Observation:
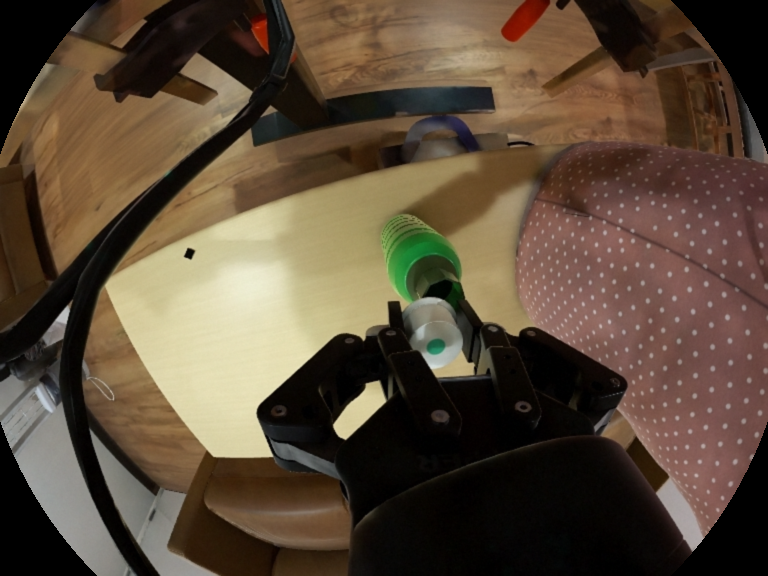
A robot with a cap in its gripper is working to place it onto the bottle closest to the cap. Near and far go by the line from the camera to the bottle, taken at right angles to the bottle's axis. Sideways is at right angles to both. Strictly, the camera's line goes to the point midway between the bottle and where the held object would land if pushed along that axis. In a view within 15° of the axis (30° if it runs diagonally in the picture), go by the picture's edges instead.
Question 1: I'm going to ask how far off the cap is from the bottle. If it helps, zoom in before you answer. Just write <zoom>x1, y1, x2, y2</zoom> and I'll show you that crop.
<zoom>340, 240, 500, 400</zoom>
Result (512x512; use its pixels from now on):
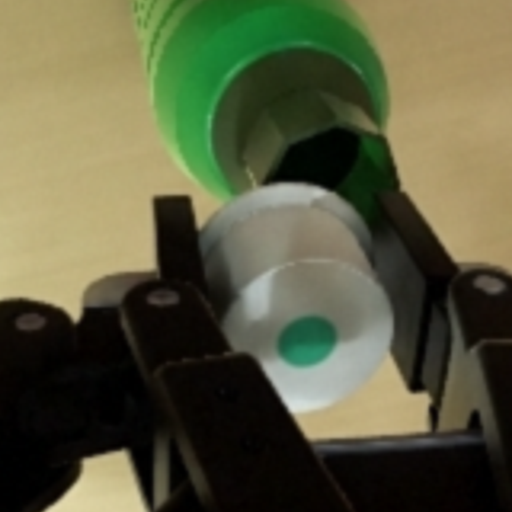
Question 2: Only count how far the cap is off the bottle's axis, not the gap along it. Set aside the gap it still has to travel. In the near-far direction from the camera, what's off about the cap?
It's too far from the camera.
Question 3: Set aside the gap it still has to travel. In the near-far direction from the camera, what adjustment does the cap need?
Move it nearer the camera.
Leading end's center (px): (279, 271)
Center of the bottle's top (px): (331, 190)
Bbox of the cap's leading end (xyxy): [183, 180, 372, 352]
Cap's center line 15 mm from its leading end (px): (297, 314)
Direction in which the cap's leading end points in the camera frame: [-0.06, -0.38, 0.92]
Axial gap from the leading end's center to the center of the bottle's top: 15 mm
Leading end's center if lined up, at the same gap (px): (351, 222)
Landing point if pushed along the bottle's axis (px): (265, 235)
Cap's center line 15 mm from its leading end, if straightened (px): (297, 313)
